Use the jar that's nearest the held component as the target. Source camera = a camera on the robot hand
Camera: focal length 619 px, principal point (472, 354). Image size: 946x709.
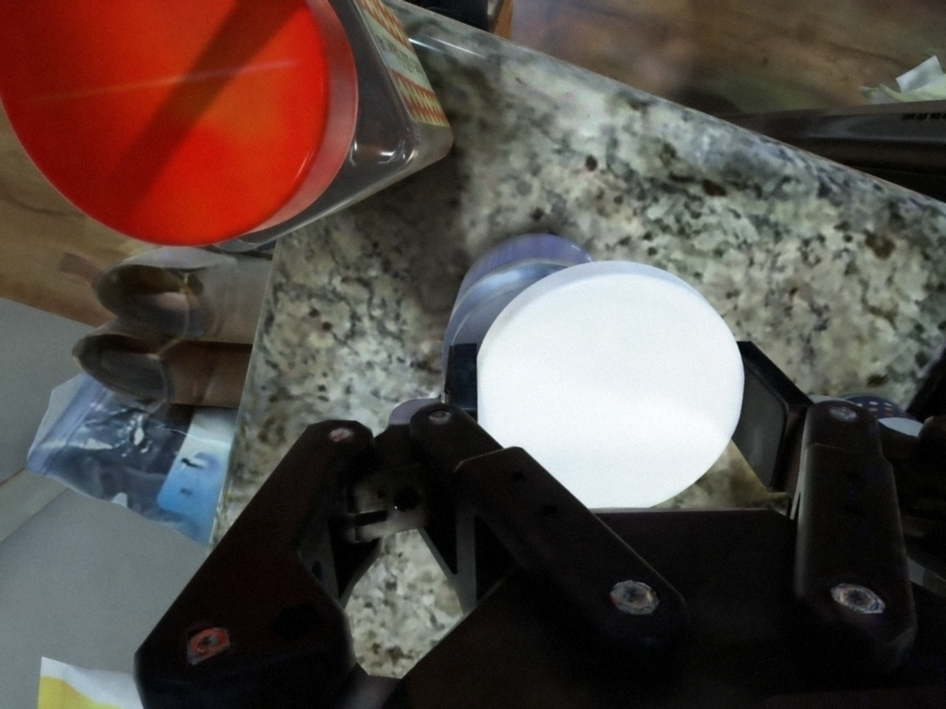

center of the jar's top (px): (541, 379)
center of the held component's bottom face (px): (600, 385)
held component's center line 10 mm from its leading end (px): (607, 403)
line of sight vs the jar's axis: 23°
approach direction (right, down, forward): [0.05, -0.34, 0.94]
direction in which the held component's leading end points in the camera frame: [0.02, -0.38, 0.93]
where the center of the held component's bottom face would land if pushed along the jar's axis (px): (587, 352)
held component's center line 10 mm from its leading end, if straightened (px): (606, 401)
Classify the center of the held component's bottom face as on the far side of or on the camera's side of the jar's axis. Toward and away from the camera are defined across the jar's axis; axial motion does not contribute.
camera's side
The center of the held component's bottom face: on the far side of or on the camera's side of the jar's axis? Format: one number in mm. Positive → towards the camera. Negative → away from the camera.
5.1
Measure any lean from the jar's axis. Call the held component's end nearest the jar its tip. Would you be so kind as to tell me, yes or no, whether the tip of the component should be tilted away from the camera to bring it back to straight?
Yes
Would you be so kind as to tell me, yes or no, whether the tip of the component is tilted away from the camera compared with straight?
No
